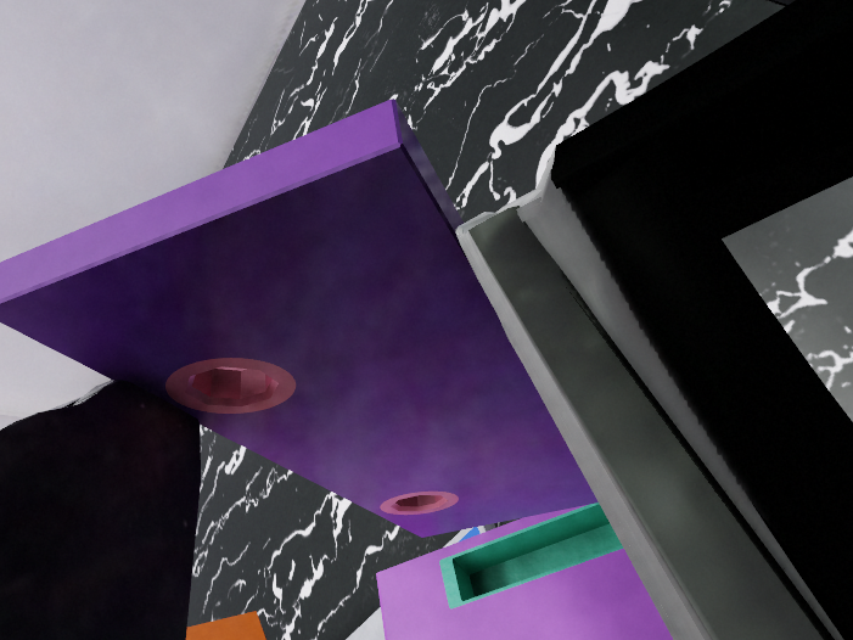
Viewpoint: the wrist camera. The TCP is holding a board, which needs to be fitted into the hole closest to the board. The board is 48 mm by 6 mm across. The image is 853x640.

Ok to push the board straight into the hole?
No. Swing the board's tail end 2° left and 11° toward the top of the picture, pivoting on its leading end. Twist it 8° counterclockwise, as seen from its tail end. Then guide it straight in.
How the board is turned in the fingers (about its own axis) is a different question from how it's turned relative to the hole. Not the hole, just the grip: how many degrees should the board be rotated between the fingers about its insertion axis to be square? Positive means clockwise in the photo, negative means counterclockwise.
-9°
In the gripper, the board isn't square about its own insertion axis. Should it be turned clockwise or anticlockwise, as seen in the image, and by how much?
anticlockwise, 9°
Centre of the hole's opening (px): (546, 547)
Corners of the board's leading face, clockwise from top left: (418, 513), (604, 474), (612, 500), (421, 538)
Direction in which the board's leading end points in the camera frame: [0.42, 0.51, 0.75]
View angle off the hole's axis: 25°
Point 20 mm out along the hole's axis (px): (522, 518)
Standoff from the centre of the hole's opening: 27.3 mm
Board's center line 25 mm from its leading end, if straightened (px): (473, 461)
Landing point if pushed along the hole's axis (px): (542, 548)
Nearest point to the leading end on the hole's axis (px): (513, 506)
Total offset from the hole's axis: 0.9 mm
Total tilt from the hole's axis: 12°
